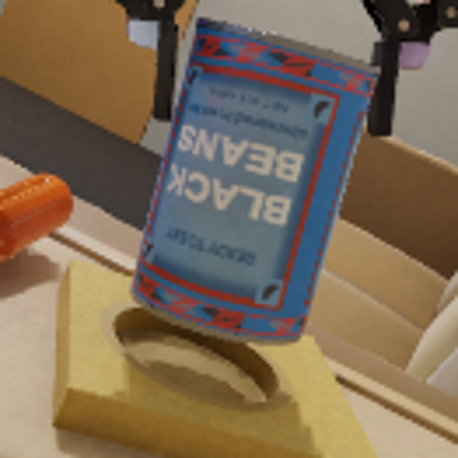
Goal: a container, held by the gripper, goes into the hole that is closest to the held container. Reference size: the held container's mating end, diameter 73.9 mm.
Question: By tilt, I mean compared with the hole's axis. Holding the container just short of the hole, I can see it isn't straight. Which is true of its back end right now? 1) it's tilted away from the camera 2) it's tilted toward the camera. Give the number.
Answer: 1
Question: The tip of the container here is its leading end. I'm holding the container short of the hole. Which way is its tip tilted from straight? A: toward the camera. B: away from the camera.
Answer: A
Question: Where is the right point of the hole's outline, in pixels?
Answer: (279, 388)
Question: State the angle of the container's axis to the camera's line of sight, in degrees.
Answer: 76°
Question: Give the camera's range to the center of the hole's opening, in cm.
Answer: 39.0 cm
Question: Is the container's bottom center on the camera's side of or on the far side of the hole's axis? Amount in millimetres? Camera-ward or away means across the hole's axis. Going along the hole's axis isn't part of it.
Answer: Unclear from this view: somewhere between 11.0 mm to the camera's side and 6.0 mm to the far side. A closer look or another angle would help.
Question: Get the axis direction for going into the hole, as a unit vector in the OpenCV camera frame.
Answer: [-0.40, 0.89, 0.21]
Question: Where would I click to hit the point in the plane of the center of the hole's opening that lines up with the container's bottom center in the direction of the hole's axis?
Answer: (198, 352)
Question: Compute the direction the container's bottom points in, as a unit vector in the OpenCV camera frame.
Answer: [-0.26, 0.96, 0.13]
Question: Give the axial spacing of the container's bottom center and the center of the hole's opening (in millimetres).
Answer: 19.4 mm
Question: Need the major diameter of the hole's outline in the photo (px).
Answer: 178 px
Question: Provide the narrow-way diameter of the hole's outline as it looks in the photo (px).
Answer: 69 px
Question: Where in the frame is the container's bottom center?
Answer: (216, 312)
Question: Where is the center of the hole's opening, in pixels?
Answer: (197, 352)
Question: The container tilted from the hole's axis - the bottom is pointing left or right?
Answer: right
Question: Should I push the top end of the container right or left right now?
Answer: Right
